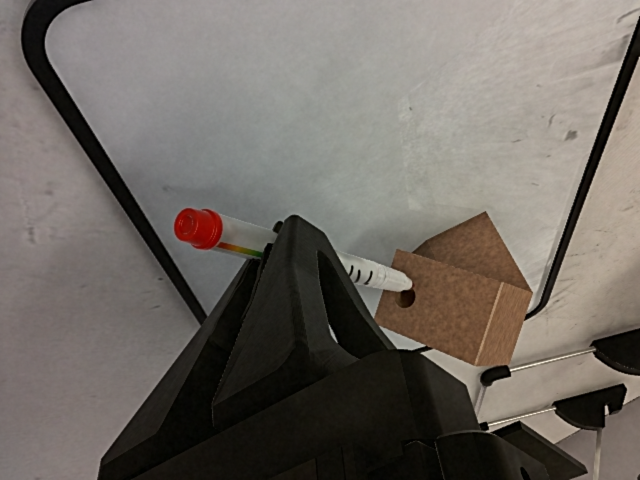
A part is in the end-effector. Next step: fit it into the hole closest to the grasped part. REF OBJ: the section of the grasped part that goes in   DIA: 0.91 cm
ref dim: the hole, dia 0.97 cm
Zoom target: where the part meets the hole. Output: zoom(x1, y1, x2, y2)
zoom(360, 230, 460, 330)
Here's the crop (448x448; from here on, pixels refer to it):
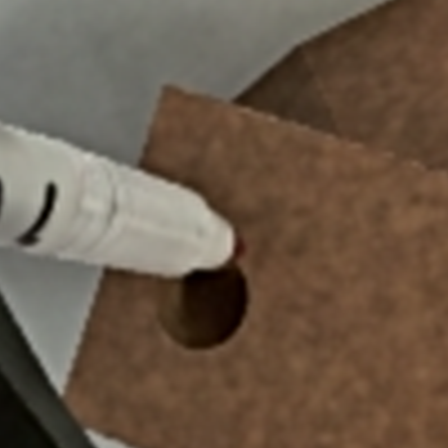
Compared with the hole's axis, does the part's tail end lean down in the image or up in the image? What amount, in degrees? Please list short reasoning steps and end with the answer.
Leading end at [238, 249]
30 mm back along its center line: [92, 210]
If it were straight, that would be at [87, 213]
The difference has a component of 4.3 px up in the image
At about 11.97 px/mm, that's 4.3 / 11.97 = 0.4 mm
Its tail end leans asin(0.4 / 30) = 1° that way, so its leading end points down in the image
Final answer: Up, 1°
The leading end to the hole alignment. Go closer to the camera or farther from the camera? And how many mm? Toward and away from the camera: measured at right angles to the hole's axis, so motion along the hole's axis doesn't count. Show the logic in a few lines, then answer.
Leading end at [238, 249], hole at [201, 298]
Gap along the axis ≈ 0.8 mm
Pushed straight in, it lands at [242, 250]
Its miss has a component of 30.7 px closer to the camera
Scale that way ≈ 9.76 px/mm
Offset = 30.7 / 9.76 = 3.1 mm
Final answer: Farther, 3.1 mm
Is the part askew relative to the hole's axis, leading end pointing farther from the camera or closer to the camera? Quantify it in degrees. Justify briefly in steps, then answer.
Leading end at [238, 249]
30 mm back along its center line: [92, 210]
If it were straight, that would be at [87, 213]
The difference has a component of 4.3 px closer to the camera
At about 10.57 px/mm, that's 4.3 / 10.57 = 0.4 mm
Its tail end leans asin(0.4 / 30) = 1° that way, so its leading end points farther from the camera
Final answer: Farther, 1°
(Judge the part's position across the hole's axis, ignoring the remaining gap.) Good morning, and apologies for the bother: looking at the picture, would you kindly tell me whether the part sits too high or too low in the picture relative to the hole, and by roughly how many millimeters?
Too high, by 5.2 mm
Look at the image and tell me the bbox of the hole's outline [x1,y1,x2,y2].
[154, 247, 248, 350]
